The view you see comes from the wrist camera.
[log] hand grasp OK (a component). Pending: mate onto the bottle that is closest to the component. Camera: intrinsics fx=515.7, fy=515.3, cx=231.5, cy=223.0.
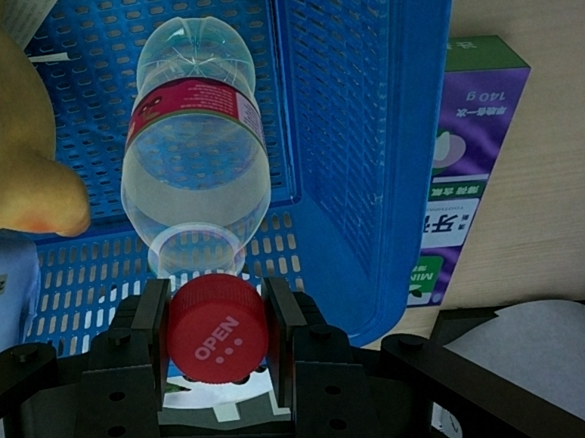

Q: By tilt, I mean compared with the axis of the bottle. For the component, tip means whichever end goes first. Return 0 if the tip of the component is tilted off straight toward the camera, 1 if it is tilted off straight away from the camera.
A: 1
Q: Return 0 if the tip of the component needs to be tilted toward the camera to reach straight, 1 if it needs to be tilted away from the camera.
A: 0
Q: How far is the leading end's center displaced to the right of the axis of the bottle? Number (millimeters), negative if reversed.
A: 6
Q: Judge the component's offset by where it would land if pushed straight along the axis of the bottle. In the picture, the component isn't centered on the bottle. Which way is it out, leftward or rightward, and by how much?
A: Rightward, 6 mm
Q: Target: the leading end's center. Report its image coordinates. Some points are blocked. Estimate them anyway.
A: [216, 315]
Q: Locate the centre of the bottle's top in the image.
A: [196, 260]
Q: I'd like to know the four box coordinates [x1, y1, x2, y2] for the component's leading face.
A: [168, 272, 265, 355]
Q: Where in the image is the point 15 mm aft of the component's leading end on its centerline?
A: [218, 345]
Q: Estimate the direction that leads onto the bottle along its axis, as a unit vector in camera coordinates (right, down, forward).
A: [-0.05, -0.68, 0.73]
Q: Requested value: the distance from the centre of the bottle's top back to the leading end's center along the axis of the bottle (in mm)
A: 23 mm
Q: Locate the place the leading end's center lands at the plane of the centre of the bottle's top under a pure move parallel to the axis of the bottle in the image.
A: [214, 259]
